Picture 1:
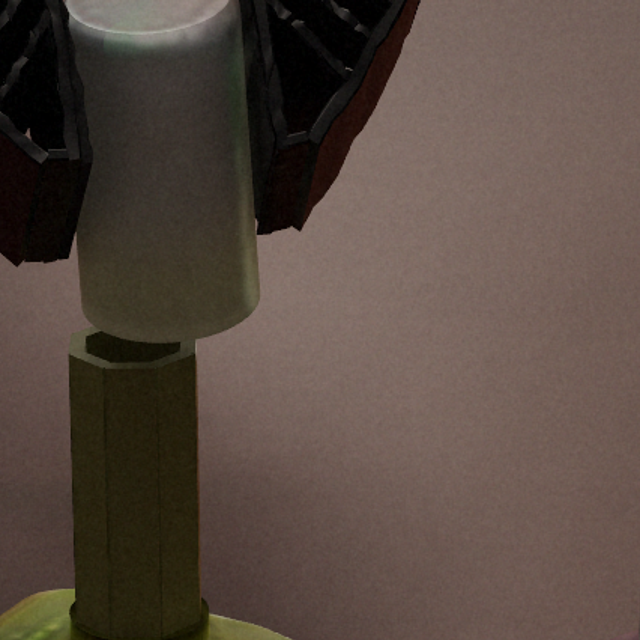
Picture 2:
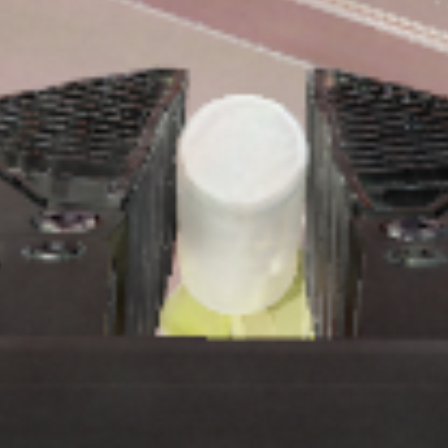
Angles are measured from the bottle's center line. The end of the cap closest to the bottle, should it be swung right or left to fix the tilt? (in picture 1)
It should be swung left.

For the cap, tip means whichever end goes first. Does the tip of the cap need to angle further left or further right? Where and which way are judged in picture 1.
Further left

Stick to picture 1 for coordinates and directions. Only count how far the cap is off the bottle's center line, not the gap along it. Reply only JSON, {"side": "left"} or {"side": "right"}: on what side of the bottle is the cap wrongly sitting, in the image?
{"side": "right"}

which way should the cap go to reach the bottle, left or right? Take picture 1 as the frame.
left

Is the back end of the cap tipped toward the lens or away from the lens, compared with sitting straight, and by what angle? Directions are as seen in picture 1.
Toward the lens, 7°

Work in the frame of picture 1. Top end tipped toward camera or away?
toward

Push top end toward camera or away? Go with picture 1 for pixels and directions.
away
